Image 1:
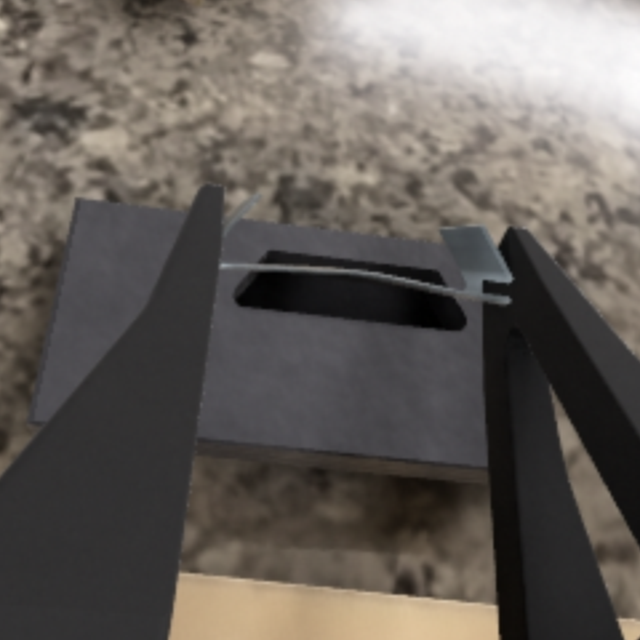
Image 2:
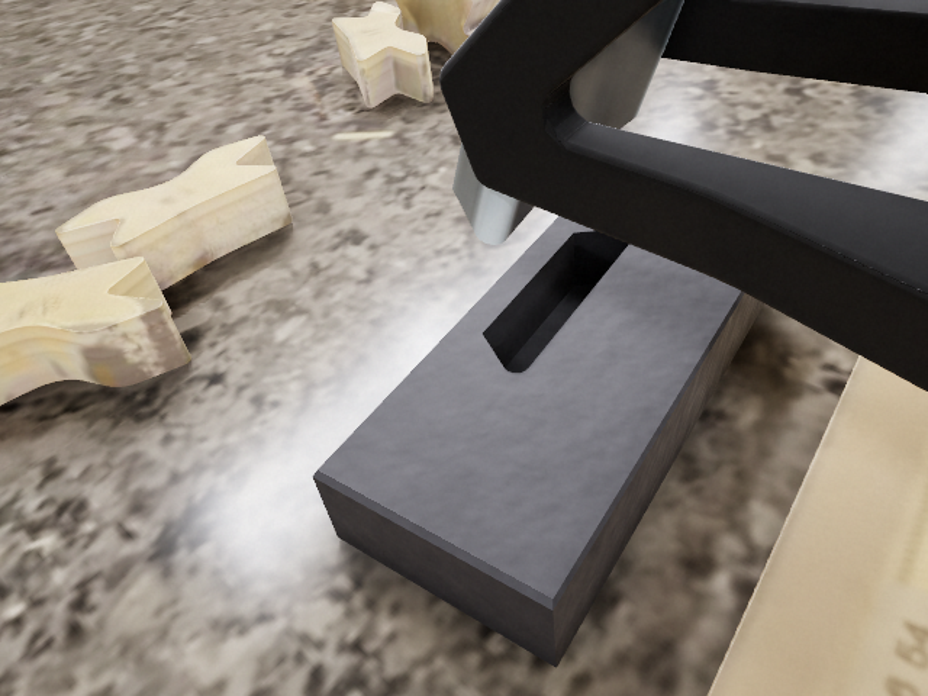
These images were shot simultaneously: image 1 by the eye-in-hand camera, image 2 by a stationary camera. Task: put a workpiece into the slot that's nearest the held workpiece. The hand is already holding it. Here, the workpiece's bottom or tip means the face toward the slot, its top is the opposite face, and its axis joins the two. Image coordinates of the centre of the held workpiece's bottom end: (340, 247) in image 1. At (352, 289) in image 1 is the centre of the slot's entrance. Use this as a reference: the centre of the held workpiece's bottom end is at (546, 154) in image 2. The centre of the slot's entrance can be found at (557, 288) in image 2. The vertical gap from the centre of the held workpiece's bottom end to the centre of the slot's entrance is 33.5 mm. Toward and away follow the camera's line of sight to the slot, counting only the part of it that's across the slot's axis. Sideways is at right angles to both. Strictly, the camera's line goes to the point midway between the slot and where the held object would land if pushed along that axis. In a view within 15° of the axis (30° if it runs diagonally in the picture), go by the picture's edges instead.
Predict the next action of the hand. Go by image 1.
Tilt the workpiece's top 10° left and 15° farther from the camera, pivoting on its bottom. Move the workpiece 6 mm right and 7 mm farther from the camera. Then push it straight in.
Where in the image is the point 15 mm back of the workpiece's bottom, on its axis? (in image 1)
(358, 247)
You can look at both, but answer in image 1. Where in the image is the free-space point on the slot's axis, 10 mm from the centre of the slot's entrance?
(361, 274)
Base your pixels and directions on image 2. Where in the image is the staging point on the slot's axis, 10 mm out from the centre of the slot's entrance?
(556, 245)
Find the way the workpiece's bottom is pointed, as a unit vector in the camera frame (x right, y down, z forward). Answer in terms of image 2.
[-0.17, 0.62, 0.77]
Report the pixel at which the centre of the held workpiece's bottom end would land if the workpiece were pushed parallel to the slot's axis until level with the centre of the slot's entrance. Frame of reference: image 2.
(552, 318)
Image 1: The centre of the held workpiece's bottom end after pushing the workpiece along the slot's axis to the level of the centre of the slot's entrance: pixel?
(311, 301)
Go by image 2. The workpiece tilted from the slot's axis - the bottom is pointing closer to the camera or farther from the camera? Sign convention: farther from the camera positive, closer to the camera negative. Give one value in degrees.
+7
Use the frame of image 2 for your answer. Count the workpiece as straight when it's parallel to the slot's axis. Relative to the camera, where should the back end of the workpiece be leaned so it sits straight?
Away from the camera
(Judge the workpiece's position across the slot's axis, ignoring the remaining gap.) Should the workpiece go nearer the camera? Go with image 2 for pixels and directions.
No
